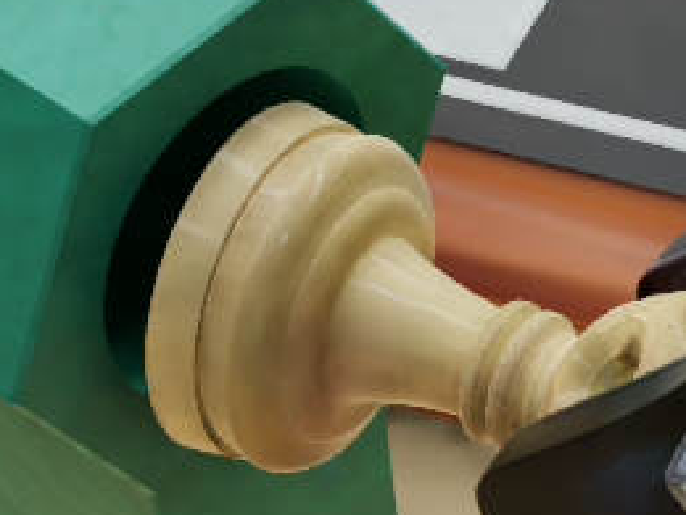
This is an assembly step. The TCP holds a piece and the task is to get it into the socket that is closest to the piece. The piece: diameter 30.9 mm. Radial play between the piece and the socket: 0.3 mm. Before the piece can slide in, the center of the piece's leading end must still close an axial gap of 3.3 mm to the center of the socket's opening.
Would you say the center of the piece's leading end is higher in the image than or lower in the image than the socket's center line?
Lower
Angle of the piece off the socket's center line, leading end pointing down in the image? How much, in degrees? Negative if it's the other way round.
10.5
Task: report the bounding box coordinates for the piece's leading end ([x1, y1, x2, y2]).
[145, 101, 347, 447]
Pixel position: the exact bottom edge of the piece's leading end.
[177, 443]
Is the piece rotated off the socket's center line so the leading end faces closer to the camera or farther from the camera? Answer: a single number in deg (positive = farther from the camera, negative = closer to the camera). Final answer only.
-6.0
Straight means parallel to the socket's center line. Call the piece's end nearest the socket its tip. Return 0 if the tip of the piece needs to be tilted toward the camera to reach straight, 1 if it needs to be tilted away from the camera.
1
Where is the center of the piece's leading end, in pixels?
[248, 275]
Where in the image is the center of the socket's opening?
[237, 233]
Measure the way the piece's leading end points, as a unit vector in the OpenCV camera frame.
[-0.83, -0.32, 0.46]
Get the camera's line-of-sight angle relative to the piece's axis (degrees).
62.1°
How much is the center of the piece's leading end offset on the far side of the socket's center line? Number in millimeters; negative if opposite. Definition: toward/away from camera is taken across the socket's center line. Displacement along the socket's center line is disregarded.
0.0
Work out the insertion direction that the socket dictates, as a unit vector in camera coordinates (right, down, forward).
[-0.70, -0.45, 0.56]
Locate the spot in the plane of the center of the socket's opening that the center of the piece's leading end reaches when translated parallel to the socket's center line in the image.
[221, 258]
